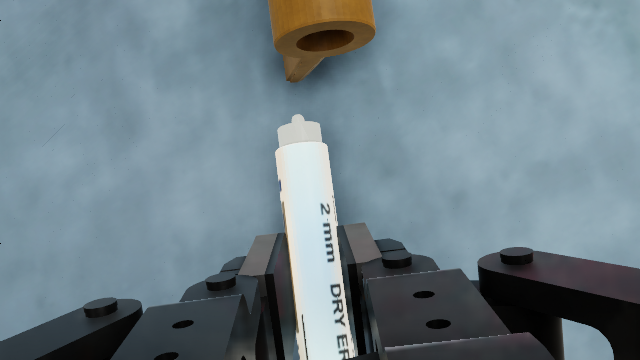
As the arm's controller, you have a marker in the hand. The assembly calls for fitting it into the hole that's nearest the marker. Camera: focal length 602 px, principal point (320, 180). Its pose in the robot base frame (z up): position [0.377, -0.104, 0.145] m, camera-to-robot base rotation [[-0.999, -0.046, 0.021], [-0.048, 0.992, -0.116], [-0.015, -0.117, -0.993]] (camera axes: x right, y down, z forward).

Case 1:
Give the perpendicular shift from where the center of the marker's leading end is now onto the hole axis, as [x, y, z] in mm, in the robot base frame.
[-9.3, -1.7, 4.5]
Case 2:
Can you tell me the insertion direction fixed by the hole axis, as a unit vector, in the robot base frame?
[0.18, -0.98, 0.00]
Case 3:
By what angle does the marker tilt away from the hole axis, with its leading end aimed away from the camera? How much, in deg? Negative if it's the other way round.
4
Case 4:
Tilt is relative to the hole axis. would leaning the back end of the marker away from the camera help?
yes
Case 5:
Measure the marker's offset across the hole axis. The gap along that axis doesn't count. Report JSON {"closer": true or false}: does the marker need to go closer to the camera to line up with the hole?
{"closer": true}
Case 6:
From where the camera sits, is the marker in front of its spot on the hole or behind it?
behind
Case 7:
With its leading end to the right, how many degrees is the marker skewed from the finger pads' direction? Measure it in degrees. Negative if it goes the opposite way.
0
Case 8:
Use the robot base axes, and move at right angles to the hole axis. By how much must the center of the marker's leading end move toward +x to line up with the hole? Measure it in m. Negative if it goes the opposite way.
-0.009
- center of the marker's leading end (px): (297, 114)
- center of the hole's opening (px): (325, 41)
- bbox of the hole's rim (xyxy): [296, 29, 354, 51]
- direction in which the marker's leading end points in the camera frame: [-0.12, -0.98, 0.18]
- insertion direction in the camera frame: [-0.14, -0.98, 0.12]
